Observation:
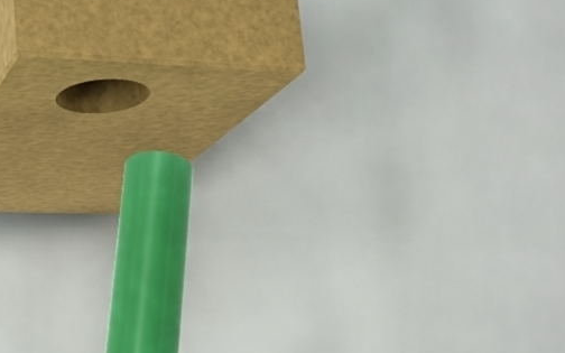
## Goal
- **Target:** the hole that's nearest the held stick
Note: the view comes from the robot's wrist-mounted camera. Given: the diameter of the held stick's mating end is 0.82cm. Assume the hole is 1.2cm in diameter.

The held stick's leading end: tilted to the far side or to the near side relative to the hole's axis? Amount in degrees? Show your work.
If it were straight, the held stick would be seen about 73° from end-on
It's seen about 62° from end-on
Its rear end leans 73 - 62 = 11° to the near side, so its leading end points to the far side
Answer: far side, 11 deg
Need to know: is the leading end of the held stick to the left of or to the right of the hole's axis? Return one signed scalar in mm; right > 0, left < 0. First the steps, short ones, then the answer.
Leading end at (159, 167), hole at (102, 96)
Gap along the axis ≈ 12.0 mm
Pushed straight in, it lands at (150, 70)
Its miss has a component of 49.8 px right
Scale that way ≈ 8.23 px/mm
Offset = 49.8 / 8.23 = 6.1 mm
Answer: 6.1
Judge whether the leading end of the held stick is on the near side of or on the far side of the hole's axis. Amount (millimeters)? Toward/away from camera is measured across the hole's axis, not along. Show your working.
Leading end at (159, 167), hole at (102, 96)
Gap along the axis ≈ 12.0 mm
Pushed straight in, it lands at (150, 70)
Its miss has a component of 22.0 px to the near side
Scale that way ≈ 2.95 px/mm
Offset = 22.0 / 2.95 = 7.5 mm
Answer: near side, 7.5 mm
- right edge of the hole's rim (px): (151, 92)
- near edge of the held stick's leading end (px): (159, 151)
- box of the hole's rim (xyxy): [55, 78, 150, 113]
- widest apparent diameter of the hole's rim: 95 px
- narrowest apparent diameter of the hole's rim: 34 px
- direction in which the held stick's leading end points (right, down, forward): [0.10, -0.91, 0.39]
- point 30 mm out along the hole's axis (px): (121, 334)
